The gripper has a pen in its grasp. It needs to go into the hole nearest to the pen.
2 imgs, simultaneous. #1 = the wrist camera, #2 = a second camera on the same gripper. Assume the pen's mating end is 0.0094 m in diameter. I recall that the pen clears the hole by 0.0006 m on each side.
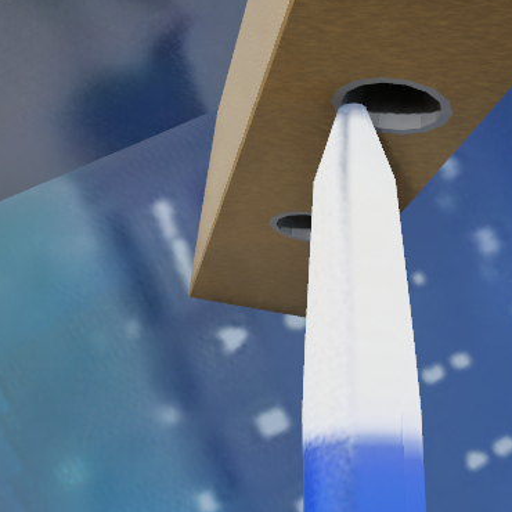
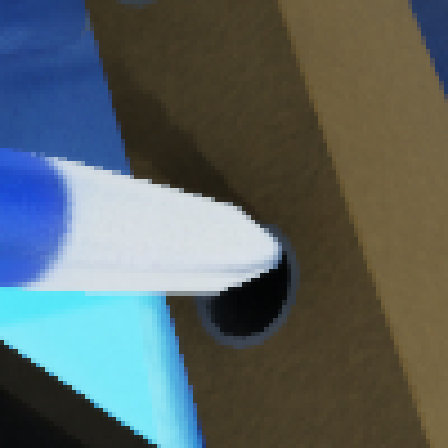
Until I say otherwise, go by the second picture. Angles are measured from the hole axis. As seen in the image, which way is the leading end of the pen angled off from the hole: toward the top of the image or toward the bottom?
top

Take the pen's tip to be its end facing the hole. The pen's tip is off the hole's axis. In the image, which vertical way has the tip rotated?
Up

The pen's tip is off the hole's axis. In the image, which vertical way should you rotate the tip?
Down

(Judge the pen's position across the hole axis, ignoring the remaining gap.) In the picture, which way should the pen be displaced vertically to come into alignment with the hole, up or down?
Down

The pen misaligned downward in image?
No

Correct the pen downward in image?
Yes

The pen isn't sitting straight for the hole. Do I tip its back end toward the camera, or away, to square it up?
Toward

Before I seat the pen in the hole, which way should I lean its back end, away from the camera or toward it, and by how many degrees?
Toward the camera, by 4.5 degrees.

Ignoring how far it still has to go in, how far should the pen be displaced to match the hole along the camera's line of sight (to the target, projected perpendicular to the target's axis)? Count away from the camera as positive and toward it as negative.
+2.1 mm

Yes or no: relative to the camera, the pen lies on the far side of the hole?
No
